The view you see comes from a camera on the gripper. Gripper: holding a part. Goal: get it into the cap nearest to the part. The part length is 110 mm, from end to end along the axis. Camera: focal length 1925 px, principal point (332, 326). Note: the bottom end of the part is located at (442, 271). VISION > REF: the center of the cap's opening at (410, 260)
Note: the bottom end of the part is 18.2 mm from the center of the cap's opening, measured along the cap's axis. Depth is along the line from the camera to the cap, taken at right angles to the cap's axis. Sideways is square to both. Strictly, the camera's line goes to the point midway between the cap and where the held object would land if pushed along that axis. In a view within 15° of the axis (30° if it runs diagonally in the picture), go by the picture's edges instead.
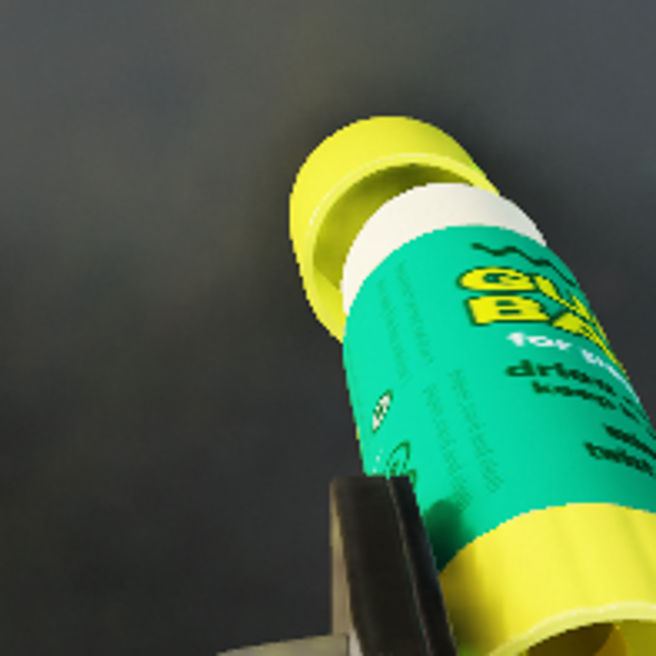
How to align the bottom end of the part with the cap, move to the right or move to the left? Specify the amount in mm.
3.1 mm left
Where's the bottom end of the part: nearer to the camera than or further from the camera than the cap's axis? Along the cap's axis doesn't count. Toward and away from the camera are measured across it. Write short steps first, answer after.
Leading end at (442, 271), cap at (410, 260)
Gap along the axis ≈ 18.2 mm
Pushed straight in, it lands at (423, 236)
Its miss has a component of 15.0 px nearer to the camera
Scale that way ≈ 6.85 px/mm
Offset = 15.0 / 6.85 = 2.2 mm
Final answer: Nearer
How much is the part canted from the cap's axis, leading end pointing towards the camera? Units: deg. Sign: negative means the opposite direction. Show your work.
If it were straight, the part would be seen about 18° from end-on
It's seen about 22° from end-on
Its back end leans 22 - 18 = 4° further from the camera, so its leading end points nearer to the camera
Final answer: 4
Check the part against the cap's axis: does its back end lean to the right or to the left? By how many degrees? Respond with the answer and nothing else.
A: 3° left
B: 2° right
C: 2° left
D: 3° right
A
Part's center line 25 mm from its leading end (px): (468, 345)
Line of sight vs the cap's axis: 17°
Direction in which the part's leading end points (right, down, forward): [-0.07, -0.38, 0.92]
